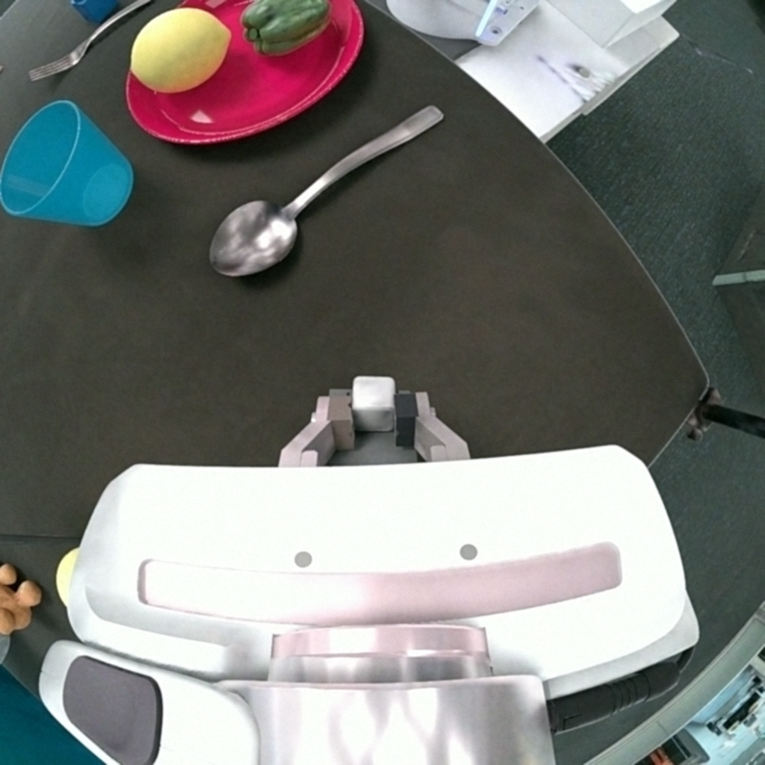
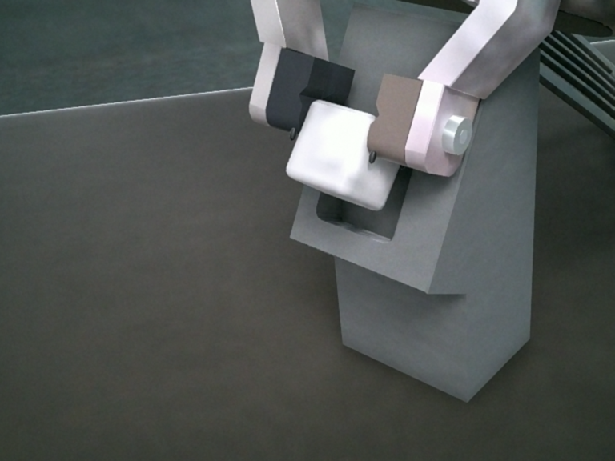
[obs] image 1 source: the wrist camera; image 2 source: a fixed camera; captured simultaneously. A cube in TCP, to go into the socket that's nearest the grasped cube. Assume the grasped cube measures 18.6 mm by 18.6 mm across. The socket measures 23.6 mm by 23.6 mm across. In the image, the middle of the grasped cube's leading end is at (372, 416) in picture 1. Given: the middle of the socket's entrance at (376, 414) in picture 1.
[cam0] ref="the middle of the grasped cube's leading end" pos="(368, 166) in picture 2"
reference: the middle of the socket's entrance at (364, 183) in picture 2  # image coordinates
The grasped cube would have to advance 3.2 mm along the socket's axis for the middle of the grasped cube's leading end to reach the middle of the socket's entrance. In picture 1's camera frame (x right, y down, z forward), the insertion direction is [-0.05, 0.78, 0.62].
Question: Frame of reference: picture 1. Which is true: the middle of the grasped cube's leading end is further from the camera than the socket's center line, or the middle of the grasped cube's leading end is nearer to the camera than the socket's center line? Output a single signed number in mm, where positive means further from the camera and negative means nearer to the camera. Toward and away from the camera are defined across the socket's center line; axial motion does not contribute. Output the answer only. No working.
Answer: -4.4
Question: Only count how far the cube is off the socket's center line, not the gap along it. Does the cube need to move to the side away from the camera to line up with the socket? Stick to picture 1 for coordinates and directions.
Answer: Yes
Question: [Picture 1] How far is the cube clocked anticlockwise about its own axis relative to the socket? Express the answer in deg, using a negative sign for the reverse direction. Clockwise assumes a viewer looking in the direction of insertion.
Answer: 0
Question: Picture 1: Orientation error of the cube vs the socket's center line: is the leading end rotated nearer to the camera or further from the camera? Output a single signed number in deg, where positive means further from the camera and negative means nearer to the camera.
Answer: 10
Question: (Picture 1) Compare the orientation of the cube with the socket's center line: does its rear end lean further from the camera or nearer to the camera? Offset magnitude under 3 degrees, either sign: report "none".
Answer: Nearer
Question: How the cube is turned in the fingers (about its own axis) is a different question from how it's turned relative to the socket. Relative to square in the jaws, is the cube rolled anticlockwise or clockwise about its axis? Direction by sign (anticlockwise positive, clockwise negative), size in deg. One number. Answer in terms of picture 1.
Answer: -1
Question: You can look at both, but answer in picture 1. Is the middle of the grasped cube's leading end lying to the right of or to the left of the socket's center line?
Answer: Left
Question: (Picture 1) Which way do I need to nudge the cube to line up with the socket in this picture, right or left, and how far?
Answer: Right, 1.8 mm
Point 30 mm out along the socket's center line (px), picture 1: (379, 364)
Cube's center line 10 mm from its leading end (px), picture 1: (373, 403)
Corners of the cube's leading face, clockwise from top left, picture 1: (354, 400), (391, 401), (392, 432), (353, 431)
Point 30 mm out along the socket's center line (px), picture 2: (285, 171)
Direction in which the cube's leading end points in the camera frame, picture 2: [0.55, 0.21, 0.81]
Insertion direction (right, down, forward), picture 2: [0.61, 0.05, 0.79]
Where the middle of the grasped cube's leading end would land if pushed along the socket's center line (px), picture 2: (375, 168)
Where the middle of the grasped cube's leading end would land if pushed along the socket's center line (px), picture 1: (372, 421)
